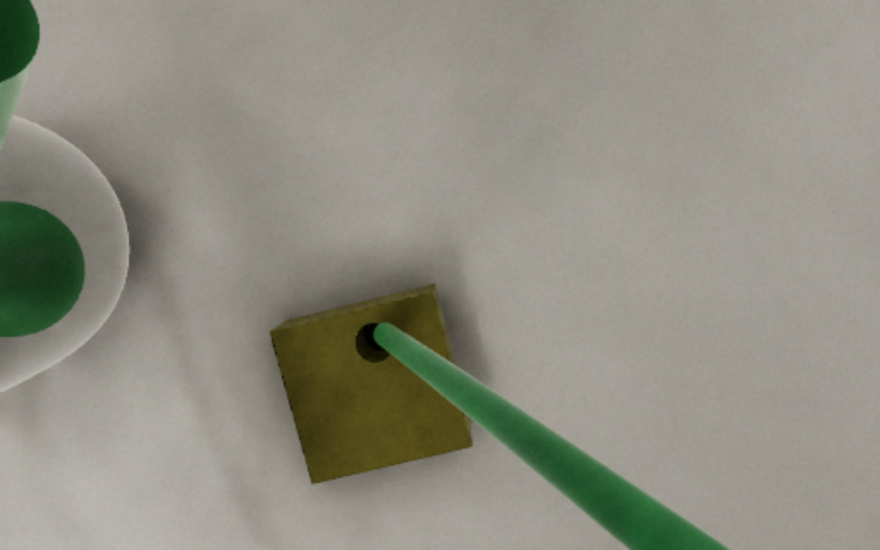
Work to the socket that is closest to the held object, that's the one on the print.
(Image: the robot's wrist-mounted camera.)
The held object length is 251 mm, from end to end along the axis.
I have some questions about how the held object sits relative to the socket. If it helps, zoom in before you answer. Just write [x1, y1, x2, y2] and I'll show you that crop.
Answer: [280, 220, 460, 400]
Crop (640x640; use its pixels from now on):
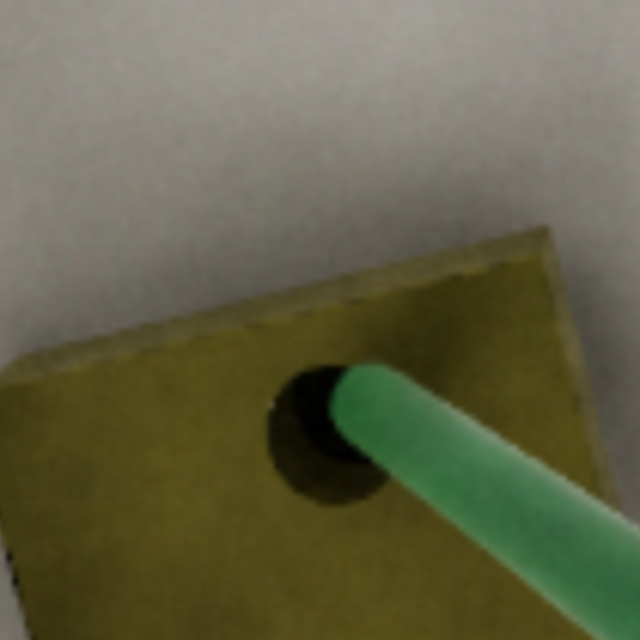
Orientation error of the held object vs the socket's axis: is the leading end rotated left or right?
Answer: Left
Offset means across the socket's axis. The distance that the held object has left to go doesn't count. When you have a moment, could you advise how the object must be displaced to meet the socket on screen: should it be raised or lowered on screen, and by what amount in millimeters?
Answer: Lowered, 3.5 mm
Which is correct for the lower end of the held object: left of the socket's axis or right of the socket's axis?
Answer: Right
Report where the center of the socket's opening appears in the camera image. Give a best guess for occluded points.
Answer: (334, 435)
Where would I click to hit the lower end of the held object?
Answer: (371, 405)
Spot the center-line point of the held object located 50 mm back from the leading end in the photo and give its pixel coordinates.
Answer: (543, 534)
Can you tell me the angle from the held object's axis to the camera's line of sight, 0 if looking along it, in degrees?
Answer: 18°
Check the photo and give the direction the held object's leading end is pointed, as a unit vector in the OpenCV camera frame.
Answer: [-0.33, -0.11, 0.94]
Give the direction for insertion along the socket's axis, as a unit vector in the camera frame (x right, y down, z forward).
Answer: [0.03, -0.10, 0.99]
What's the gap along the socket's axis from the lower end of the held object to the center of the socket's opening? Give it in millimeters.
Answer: Unclear from nearly end-on: probably 0 to 18 mm. A look from the side would help.
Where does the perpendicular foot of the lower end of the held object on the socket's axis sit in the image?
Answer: (329, 442)
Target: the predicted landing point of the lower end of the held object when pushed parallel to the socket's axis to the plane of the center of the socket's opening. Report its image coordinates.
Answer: (375, 399)
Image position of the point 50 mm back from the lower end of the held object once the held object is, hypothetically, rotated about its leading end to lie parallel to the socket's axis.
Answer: (298, 537)
